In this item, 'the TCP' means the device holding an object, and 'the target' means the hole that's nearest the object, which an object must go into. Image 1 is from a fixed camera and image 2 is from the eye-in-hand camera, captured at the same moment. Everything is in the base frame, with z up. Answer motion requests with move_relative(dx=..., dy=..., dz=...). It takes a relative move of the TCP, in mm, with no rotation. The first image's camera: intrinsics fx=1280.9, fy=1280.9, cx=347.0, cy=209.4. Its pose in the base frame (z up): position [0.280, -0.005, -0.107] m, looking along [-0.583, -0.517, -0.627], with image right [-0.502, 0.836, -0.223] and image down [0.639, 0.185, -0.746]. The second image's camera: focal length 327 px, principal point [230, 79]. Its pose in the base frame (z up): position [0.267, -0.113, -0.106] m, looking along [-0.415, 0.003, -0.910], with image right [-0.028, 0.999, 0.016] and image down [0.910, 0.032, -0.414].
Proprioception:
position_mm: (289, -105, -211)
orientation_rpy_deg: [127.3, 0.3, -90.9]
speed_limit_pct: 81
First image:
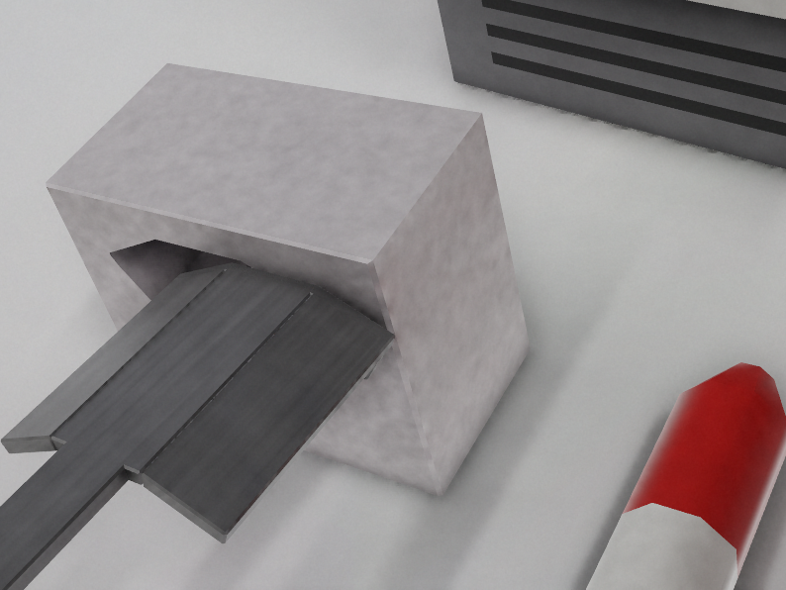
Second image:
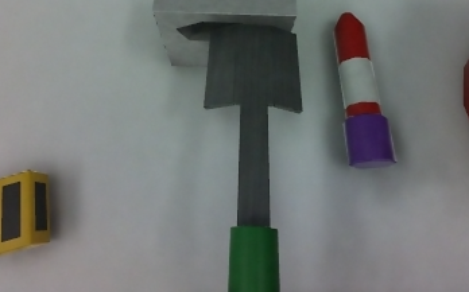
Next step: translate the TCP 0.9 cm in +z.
move_relative(dx=0, dy=0, dz=9)

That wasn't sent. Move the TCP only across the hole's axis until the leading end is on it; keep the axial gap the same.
move_relative(dx=0, dy=-14, dz=-1)
